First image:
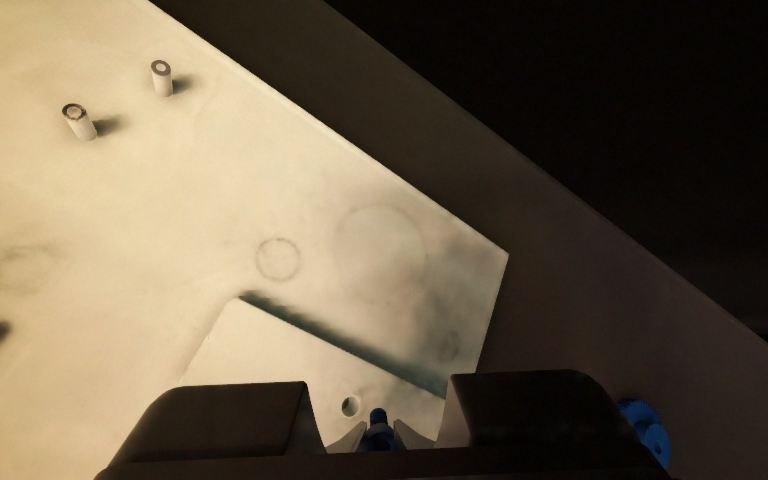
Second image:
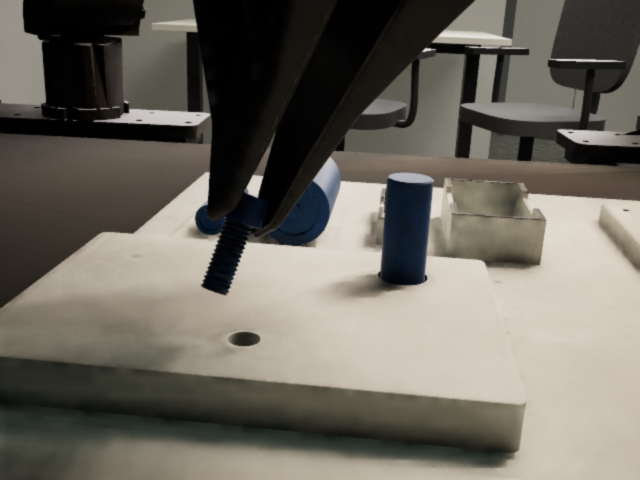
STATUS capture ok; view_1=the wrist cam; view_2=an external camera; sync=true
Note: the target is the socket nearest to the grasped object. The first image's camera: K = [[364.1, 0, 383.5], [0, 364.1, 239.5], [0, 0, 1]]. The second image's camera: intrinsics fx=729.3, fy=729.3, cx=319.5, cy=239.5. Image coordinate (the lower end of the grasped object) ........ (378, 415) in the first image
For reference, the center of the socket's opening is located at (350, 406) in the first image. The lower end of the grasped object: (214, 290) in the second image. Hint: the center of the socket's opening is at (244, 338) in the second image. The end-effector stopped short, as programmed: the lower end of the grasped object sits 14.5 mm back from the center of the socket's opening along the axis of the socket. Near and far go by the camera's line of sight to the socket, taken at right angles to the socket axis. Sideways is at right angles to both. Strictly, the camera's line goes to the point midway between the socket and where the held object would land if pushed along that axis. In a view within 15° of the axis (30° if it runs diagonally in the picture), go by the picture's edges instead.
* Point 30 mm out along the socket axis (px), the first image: (377, 421)
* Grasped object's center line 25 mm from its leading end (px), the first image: (380, 444)
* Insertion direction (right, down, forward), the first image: [-0.45, 0.19, 0.87]
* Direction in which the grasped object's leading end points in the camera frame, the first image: [-0.06, 0.03, 1.00]
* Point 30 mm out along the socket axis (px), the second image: (245, 236)
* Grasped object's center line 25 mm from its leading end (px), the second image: (245, 204)
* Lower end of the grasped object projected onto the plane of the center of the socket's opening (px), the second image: (214, 338)
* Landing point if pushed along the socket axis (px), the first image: (365, 409)

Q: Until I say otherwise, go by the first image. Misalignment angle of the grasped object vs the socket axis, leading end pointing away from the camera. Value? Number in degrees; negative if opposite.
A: +15

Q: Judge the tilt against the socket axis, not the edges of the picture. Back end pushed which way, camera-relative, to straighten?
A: Away from the camera.

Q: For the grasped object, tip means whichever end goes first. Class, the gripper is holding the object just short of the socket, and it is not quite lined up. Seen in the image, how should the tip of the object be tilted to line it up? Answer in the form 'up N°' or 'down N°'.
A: down 20°

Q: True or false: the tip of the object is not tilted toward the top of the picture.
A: False

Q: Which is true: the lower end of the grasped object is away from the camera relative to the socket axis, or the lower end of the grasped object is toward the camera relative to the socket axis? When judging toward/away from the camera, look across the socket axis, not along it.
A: Away

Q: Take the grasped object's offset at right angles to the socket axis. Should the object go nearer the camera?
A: Yes

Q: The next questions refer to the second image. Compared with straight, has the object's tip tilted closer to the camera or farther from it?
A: Closer to the camera.

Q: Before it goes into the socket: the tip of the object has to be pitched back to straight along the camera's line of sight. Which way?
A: Away from the lens
